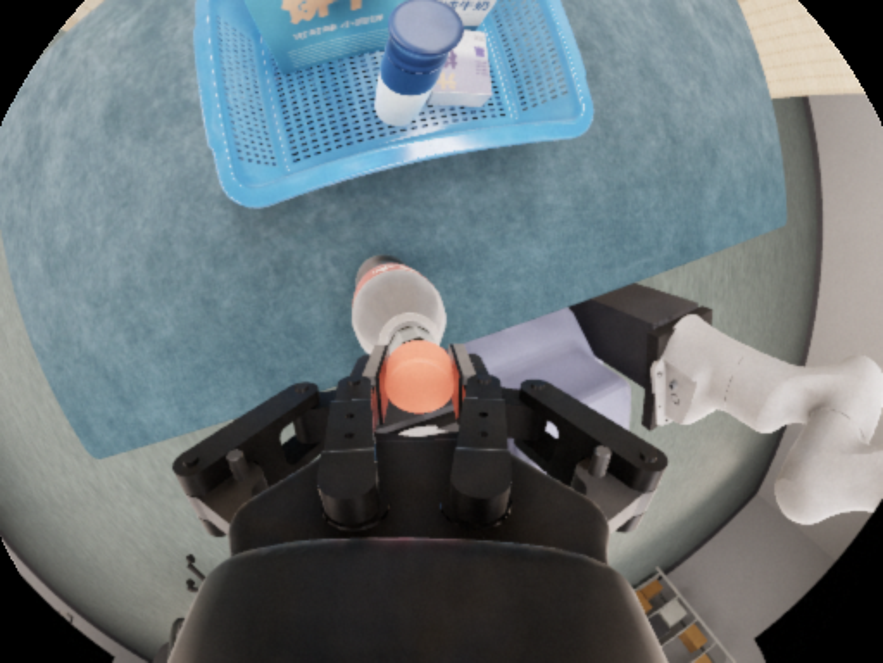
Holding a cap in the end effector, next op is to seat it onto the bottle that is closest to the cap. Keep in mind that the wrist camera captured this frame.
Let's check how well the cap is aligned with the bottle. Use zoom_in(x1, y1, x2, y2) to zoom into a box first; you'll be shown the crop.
zoom_in(320, 280, 500, 460)
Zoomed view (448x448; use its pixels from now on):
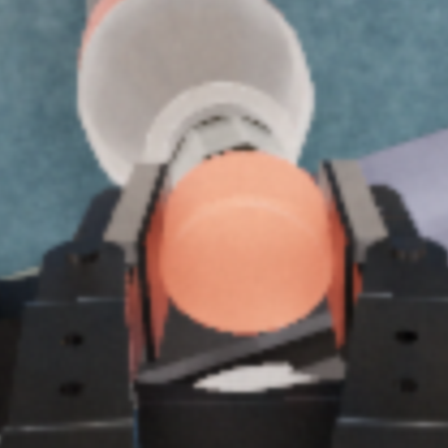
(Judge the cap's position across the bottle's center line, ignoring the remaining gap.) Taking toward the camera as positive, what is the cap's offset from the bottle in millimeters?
-1.8 mm
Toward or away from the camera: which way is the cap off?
Away from the camera
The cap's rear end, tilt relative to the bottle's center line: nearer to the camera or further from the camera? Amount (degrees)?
8° further
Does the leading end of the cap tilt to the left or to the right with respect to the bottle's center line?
right
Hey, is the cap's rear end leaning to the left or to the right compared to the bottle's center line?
left
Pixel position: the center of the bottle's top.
[238, 196]
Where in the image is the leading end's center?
[245, 215]
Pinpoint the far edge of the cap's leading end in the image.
[272, 273]
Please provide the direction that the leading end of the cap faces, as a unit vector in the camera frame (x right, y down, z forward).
[-0.07, -0.50, 0.86]
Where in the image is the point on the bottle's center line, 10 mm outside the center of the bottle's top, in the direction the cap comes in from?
[247, 217]
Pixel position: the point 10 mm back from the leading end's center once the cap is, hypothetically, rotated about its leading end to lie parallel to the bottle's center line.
[255, 239]
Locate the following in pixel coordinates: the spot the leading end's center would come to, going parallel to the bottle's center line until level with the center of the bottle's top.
[241, 204]
